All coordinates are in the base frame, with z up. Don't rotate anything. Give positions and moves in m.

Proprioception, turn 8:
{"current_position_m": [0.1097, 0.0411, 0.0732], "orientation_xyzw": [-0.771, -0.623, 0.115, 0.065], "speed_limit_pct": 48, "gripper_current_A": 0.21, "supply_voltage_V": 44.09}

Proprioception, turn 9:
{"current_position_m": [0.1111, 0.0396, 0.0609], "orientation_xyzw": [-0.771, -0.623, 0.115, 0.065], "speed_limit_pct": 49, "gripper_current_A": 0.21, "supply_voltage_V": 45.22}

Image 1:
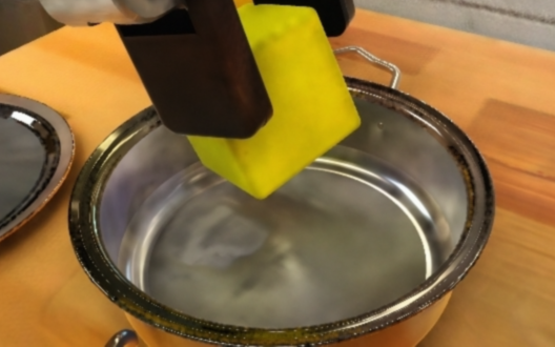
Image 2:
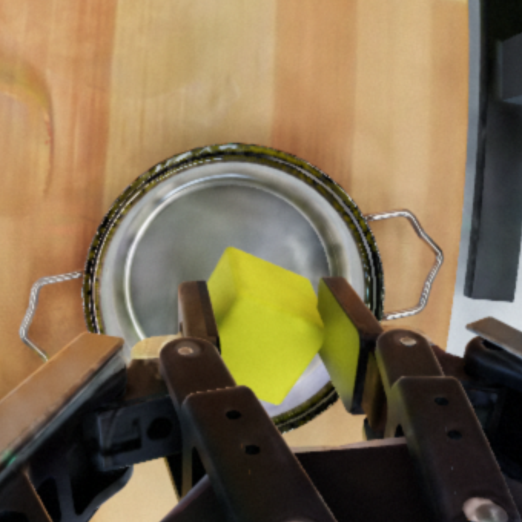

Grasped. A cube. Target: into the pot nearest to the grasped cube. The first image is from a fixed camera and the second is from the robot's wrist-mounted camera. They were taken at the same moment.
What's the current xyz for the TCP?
[0.1111, 0.0396, 0.0609]
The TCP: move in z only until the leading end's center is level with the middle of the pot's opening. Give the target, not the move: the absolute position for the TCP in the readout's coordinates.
[0.1111, 0.0396, 0.0509]
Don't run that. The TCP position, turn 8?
[0.1097, 0.0411, 0.0732]
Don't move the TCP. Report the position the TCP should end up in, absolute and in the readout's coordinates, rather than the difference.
[0.1111, 0.0396, 0.0609]
